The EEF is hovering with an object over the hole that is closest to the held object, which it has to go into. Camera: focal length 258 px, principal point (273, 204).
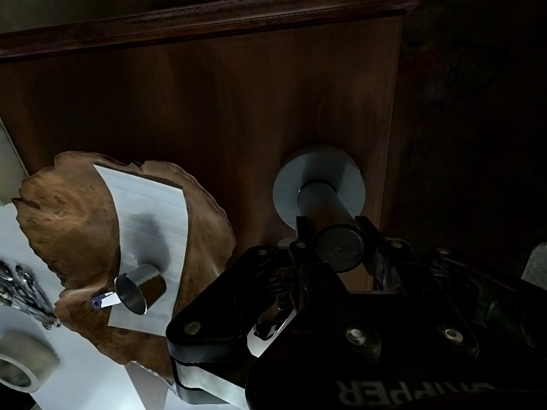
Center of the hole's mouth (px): (317, 197)
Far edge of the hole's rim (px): (316, 214)
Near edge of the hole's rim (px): (318, 178)
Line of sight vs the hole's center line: 23.7°
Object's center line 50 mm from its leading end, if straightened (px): (315, 230)
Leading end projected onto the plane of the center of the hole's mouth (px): (316, 197)
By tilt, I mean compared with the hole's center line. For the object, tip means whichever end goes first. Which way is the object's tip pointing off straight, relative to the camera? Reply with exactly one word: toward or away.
away
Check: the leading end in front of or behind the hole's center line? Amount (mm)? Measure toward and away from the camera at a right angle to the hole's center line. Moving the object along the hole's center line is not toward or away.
Behind, 0.2 mm
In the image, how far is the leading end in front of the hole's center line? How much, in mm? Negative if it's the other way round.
-0.2
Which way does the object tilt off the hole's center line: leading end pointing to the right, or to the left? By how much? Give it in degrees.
Left, 9.7°
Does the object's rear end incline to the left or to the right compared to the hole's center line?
Right
